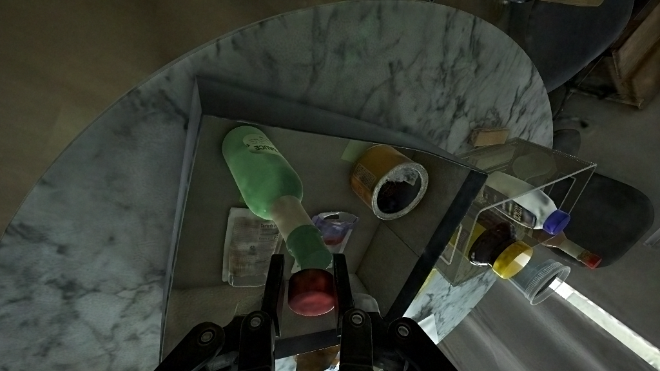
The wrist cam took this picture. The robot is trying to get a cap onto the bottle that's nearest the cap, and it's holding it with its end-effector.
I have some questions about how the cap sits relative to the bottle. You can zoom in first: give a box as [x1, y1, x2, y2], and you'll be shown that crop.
[260, 220, 360, 320]
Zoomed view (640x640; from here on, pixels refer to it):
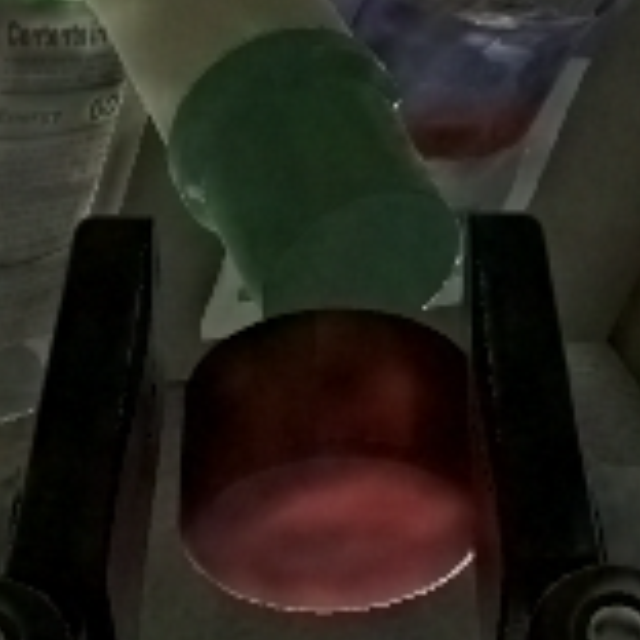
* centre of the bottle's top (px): (364, 274)
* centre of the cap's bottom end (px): (332, 397)
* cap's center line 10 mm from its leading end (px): (334, 500)
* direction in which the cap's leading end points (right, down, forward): [-0.07, -0.59, 0.80]
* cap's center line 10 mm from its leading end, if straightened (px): (376, 486)
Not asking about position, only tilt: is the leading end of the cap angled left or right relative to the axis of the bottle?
right
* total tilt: 21°
